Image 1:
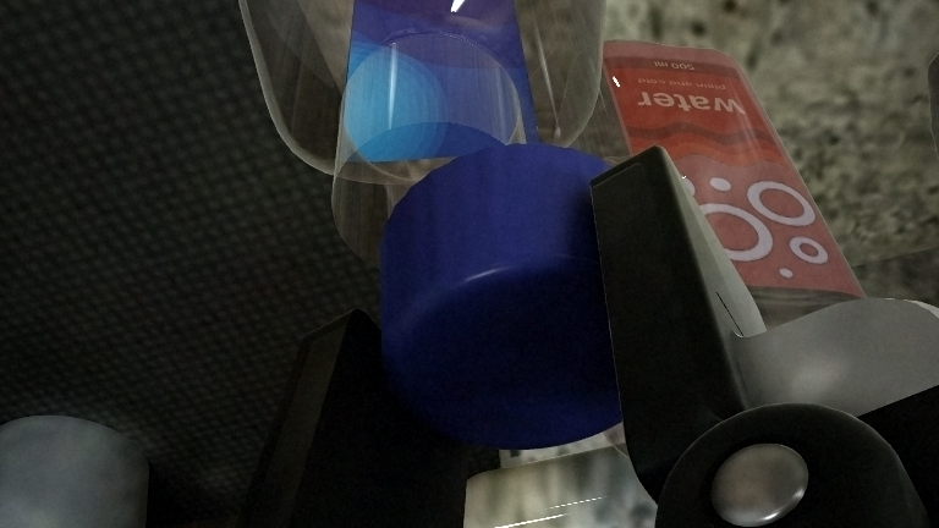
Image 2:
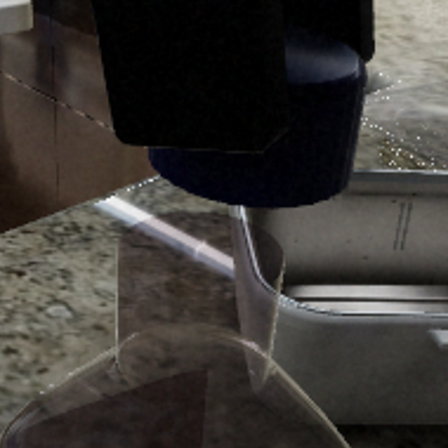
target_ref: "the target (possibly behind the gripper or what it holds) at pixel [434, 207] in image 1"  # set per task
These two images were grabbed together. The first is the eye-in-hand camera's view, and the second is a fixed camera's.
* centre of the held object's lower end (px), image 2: [250, 158]
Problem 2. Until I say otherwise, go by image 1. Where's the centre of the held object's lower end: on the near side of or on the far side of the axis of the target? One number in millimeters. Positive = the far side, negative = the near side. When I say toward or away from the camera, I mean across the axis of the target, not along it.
-2
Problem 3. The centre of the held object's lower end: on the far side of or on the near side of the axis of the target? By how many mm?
near side, 2 mm
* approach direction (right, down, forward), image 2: [-0.09, 0.81, 0.59]
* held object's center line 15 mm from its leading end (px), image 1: [531, 356]
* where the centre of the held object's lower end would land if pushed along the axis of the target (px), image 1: [507, 186]
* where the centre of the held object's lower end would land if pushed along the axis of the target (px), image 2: [242, 231]
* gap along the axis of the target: 13 mm
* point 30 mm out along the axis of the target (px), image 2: [216, 58]
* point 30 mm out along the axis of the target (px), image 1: [440, 396]
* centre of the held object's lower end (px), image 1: [516, 255]
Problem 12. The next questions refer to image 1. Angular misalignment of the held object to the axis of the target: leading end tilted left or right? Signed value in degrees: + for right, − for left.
-1
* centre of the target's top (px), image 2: [201, 252]
